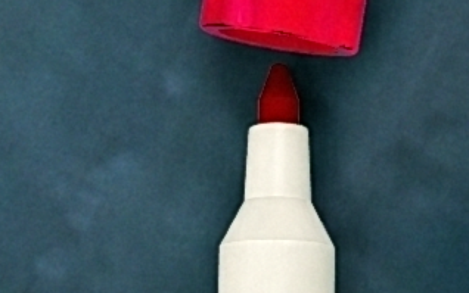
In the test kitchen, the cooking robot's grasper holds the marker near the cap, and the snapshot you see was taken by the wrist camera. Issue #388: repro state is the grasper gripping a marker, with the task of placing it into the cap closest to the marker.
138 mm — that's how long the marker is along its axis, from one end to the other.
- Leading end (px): (279, 65)
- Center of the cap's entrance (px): (278, 41)
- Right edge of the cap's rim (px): (338, 51)
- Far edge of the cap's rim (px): (277, 47)
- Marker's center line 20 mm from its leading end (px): (277, 248)
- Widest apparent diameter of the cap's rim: 121 px
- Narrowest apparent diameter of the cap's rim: 13 px
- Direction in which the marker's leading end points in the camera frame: [0.01, -1.00, 0.07]
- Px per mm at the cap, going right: 9.5
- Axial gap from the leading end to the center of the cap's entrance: 2 mm
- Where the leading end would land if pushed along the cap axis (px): (282, 45)
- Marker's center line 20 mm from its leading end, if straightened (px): (250, 247)
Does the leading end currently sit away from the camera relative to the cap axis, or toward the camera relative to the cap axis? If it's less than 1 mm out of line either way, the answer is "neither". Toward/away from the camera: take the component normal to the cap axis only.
Away
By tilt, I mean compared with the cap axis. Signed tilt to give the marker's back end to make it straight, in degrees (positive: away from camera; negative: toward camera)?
+10.3°
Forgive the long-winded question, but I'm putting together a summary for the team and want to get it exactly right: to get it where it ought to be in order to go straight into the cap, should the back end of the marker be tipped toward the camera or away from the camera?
Away
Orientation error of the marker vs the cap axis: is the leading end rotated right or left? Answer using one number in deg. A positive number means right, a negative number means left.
-8.1
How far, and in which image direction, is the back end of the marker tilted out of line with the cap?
8.1° to the right
